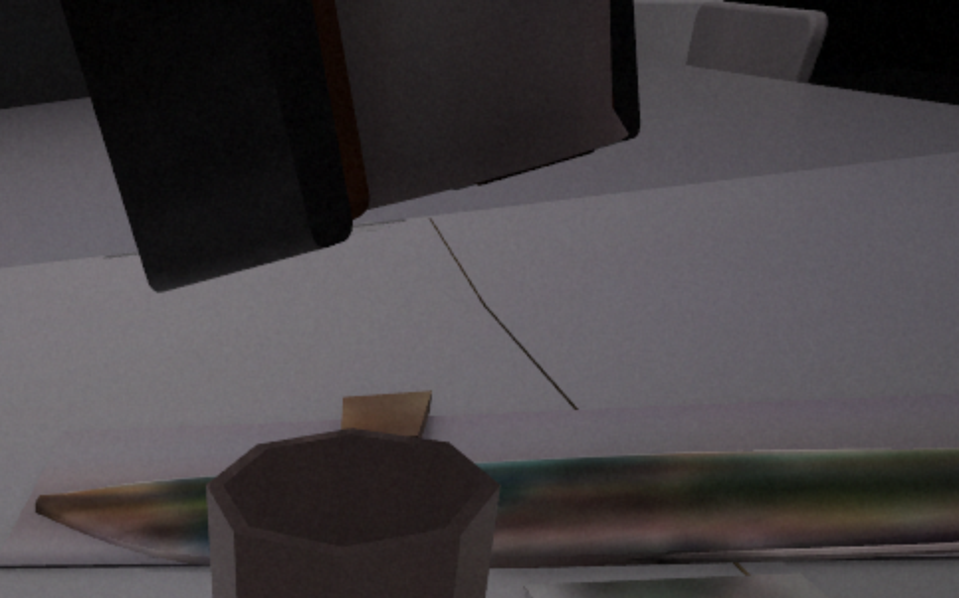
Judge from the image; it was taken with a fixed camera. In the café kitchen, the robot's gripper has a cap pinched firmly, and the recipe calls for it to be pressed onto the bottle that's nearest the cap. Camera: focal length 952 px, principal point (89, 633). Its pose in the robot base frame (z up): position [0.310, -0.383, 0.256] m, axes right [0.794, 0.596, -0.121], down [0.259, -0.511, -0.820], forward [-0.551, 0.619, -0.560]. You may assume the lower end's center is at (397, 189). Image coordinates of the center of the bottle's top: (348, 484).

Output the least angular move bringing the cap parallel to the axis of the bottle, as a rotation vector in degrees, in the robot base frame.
[4, 12, 0]
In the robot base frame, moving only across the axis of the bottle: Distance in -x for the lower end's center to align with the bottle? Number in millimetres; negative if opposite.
0
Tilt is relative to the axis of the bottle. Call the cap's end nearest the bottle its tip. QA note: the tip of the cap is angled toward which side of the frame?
Right
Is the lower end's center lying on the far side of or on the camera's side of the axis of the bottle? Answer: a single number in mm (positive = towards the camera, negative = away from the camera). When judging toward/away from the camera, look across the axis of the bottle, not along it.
-7
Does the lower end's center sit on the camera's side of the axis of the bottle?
No
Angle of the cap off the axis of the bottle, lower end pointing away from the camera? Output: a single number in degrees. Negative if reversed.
-8
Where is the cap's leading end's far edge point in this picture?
(398, 179)
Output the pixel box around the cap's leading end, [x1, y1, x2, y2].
[197, 133, 627, 241]
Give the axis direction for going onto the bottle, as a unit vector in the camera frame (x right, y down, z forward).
[0.12, 0.82, 0.56]
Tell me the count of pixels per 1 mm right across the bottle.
11.9
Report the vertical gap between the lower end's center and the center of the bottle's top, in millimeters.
22 mm
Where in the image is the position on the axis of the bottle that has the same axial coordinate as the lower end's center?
(357, 211)
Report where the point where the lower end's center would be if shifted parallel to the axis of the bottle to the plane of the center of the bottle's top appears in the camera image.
(382, 452)
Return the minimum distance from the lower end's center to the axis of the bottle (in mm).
7 mm
